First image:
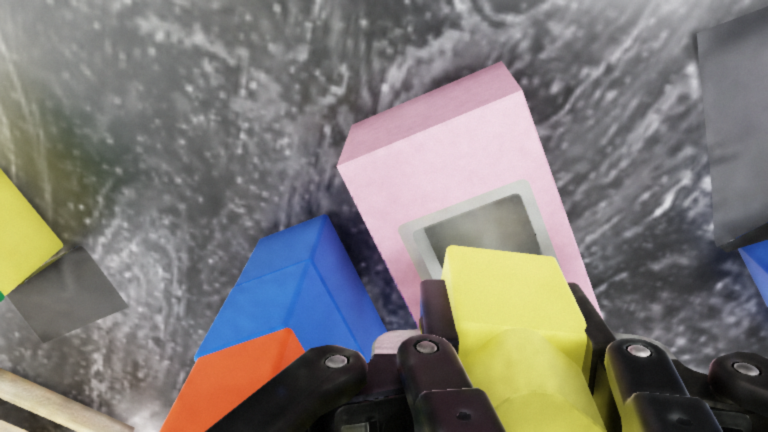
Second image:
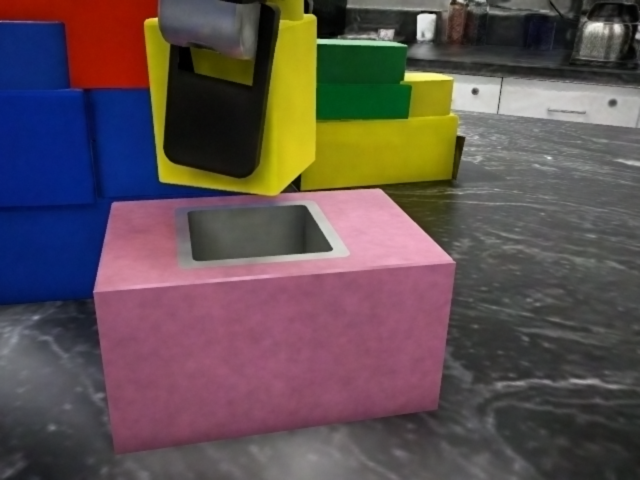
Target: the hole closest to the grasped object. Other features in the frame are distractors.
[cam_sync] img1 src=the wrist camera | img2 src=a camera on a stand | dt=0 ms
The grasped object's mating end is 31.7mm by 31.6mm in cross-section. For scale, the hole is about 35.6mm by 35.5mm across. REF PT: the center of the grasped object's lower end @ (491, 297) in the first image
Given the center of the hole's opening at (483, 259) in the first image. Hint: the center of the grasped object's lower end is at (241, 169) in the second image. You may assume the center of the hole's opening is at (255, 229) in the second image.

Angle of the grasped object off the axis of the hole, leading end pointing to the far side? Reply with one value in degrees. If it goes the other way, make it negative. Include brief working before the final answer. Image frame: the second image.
If it were straight, the grasped object would be seen about 73° from end-on
It's seen about 72° from end-on
Its tail end leans 73 - 72 = 1° to the near side, so its leading end points to the far side
So: 1
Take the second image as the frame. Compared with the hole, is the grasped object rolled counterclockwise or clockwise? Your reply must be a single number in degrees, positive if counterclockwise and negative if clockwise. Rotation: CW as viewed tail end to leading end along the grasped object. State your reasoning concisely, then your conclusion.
Across its leading end, its midline runs from (187, 163) to (298, 176)
Matched to the hole, that would run from (180, 173) to (300, 166)
So it's rolled about 31° clockwise
So: -31
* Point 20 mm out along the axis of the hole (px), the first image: (490, 292)
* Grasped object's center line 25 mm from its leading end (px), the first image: (505, 350)
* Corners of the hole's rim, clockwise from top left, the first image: (410, 232), (519, 191), (555, 285), (452, 319)
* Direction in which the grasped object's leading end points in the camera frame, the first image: [0.02, -0.43, 0.90]
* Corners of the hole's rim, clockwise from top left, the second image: (187, 211), (305, 204), (334, 251), (192, 261)
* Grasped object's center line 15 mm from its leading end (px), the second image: (239, 113)
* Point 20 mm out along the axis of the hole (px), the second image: (254, 159)
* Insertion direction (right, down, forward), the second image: [-0.03, 0.92, 0.39]
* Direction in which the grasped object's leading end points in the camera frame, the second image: [-0.01, 0.91, 0.42]
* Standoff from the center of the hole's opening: 17.0 mm
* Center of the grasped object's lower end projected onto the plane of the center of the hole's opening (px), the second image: (242, 229)
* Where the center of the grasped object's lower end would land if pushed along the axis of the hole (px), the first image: (485, 268)
